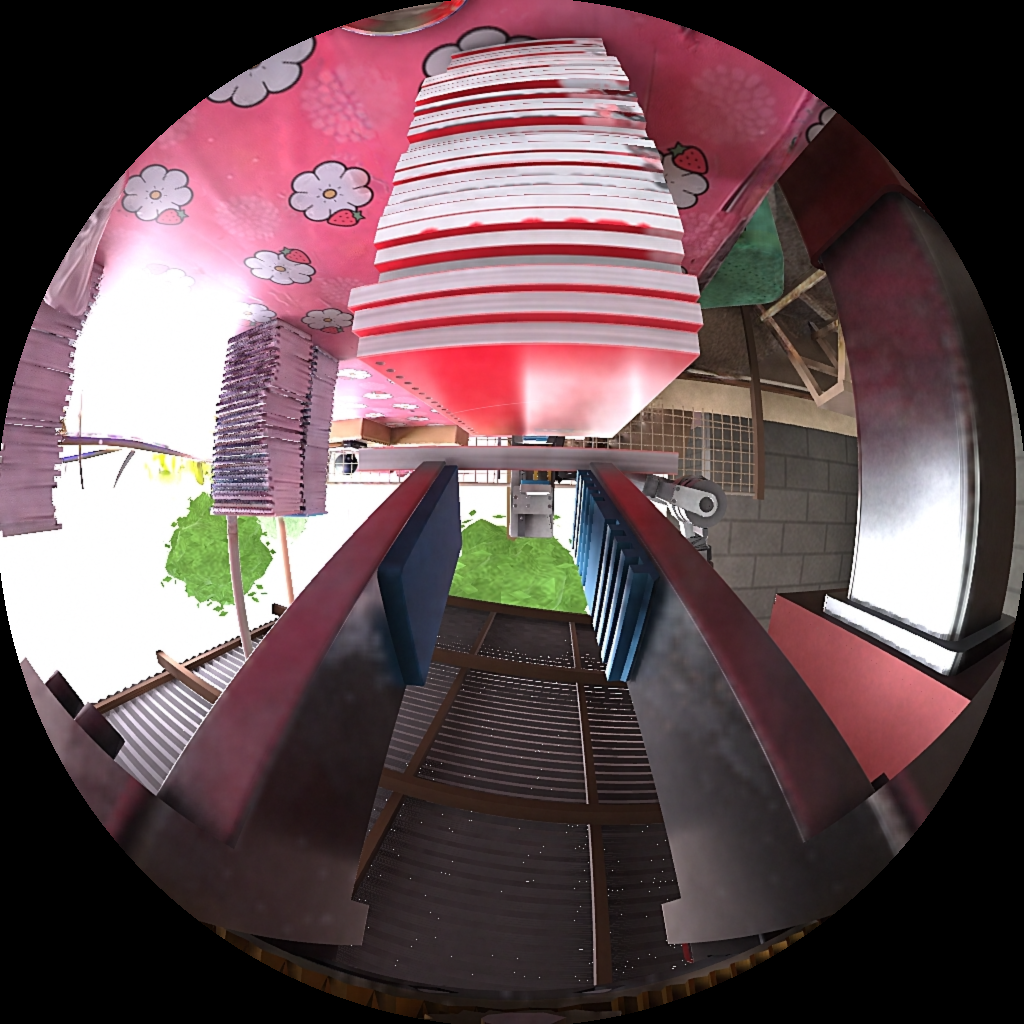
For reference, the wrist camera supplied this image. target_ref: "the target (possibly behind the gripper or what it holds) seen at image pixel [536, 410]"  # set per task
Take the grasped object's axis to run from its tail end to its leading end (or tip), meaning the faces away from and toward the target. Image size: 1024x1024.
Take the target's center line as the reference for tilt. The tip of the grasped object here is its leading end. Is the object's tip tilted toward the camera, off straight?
Yes.

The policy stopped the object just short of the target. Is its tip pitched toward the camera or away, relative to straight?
Its tip is pitched toward the camera.

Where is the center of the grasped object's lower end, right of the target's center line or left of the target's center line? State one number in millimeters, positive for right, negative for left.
-8

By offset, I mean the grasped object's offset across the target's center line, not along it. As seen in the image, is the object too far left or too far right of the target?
Too far left

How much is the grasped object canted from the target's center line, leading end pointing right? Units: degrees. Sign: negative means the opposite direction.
-1

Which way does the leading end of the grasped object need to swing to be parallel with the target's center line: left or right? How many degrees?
Right, 1°

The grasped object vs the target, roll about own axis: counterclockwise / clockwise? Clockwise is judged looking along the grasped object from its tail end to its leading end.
Clockwise

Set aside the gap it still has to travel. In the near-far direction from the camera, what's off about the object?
It's too far from the camera.

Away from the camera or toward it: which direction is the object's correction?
Toward the camera.

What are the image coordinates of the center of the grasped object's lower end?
(516, 450)

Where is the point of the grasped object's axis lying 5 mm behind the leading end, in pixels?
(516, 462)

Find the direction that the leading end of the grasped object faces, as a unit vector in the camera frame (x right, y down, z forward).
[0.01, -0.99, -0.16]

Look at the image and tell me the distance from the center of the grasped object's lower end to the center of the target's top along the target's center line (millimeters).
15 mm

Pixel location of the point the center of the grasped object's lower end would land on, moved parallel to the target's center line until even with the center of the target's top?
(517, 415)
